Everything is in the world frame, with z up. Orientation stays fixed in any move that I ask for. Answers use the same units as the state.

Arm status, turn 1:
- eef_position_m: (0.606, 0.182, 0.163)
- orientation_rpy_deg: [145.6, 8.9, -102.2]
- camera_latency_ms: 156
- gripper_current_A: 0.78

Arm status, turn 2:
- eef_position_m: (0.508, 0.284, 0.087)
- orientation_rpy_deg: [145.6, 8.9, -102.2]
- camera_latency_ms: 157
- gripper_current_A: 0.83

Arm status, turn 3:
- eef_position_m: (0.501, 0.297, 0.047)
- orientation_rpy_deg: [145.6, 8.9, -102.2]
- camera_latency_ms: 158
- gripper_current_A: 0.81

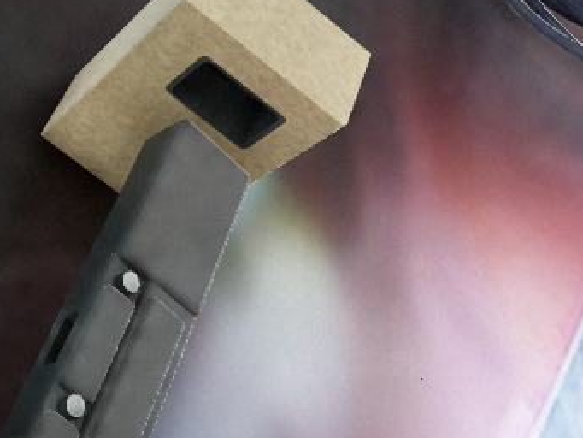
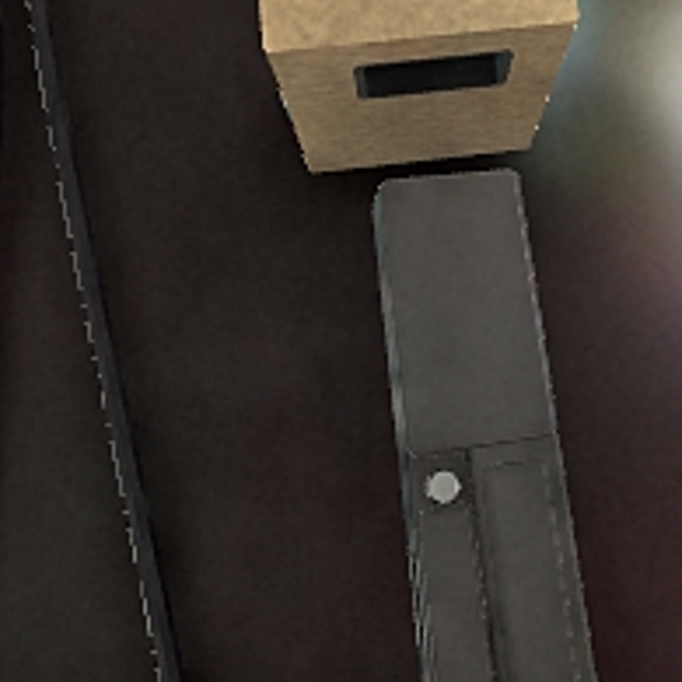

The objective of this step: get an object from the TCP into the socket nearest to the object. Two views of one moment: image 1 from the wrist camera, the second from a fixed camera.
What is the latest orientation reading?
[145.6, 8.9, -102.2]
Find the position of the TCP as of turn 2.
(0.508, 0.284, 0.087)
